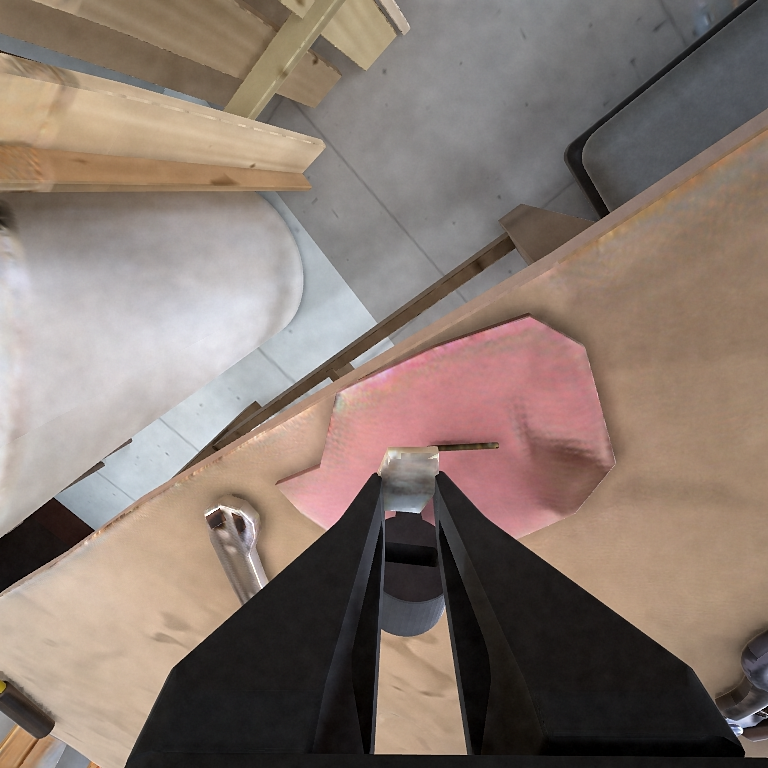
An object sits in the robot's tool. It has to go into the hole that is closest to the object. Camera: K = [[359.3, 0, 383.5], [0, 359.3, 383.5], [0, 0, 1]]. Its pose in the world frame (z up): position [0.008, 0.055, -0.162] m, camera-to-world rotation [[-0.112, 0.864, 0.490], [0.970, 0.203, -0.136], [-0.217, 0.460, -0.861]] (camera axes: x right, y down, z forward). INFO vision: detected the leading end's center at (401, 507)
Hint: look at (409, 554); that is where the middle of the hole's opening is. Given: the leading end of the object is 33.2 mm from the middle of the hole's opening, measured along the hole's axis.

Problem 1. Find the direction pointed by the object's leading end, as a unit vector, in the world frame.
[1.00, -0.04, -0.06]
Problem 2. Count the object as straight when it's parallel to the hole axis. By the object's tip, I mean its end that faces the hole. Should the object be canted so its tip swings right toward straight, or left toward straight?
Right
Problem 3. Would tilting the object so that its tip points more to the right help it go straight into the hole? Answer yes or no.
yes
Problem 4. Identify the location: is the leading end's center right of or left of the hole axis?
Left
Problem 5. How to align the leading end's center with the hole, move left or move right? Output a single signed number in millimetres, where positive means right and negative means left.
6.5
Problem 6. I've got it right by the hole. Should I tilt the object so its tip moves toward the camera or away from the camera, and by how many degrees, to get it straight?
Tip toward the camera, 4°
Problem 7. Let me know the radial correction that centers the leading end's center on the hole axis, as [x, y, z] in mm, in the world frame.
[0.0, 6.5, -8.5]
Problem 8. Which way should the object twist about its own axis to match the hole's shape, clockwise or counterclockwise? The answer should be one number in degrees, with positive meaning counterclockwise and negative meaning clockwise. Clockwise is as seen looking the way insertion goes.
-4
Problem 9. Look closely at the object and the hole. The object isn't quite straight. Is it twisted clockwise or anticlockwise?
anticlockwise
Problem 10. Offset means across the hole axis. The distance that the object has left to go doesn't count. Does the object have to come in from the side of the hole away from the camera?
No
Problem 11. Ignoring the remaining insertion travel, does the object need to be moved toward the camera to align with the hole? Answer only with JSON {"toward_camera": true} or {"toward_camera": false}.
{"toward_camera": false}
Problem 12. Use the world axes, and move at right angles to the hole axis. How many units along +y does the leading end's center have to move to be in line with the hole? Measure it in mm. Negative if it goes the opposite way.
6.5
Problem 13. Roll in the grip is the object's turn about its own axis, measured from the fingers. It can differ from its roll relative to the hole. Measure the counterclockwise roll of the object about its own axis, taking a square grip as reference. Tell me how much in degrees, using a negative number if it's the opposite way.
1
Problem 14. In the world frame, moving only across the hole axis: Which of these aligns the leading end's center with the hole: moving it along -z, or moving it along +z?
-z
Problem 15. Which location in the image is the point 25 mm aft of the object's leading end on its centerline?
(414, 452)
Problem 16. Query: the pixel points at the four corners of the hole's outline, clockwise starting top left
(380, 541), (438, 547), (440, 567), (379, 560)
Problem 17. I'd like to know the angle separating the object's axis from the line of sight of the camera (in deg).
39°
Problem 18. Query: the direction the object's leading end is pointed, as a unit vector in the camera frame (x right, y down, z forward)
[-0.13, 0.83, 0.55]
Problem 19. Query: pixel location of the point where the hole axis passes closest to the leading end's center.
(423, 493)
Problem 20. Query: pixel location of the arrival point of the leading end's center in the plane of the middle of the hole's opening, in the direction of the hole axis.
(389, 569)
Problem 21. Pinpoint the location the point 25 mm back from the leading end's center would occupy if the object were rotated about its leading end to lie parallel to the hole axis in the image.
(412, 448)
